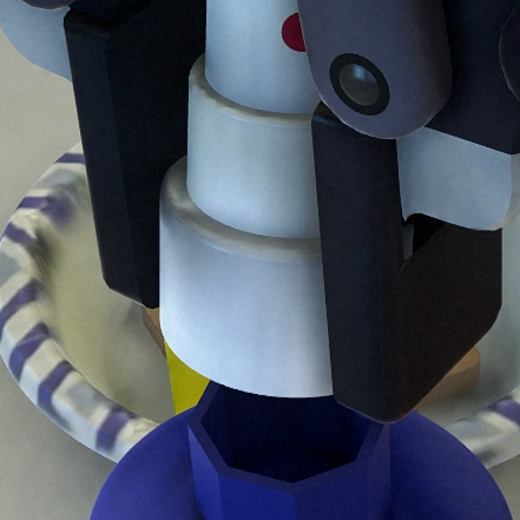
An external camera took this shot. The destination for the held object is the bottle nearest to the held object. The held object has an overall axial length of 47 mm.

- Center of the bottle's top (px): (286,417)
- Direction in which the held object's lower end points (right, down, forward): [0.07, 0.89, 0.46]
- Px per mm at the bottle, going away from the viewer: 6.5
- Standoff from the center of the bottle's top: 12.9 mm
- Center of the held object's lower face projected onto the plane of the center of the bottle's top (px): (292,406)
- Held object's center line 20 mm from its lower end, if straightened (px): (273,179)
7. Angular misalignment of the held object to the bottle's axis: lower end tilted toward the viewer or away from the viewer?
Toward
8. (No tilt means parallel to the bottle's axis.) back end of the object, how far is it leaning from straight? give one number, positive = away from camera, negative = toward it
+8°
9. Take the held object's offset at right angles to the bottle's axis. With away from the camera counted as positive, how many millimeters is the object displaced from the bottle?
1.6 mm
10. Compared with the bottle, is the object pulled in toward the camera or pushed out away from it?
Pushed out
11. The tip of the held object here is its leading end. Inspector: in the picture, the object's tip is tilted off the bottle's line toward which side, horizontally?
Left
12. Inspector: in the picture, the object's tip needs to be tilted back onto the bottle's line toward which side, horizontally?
Right
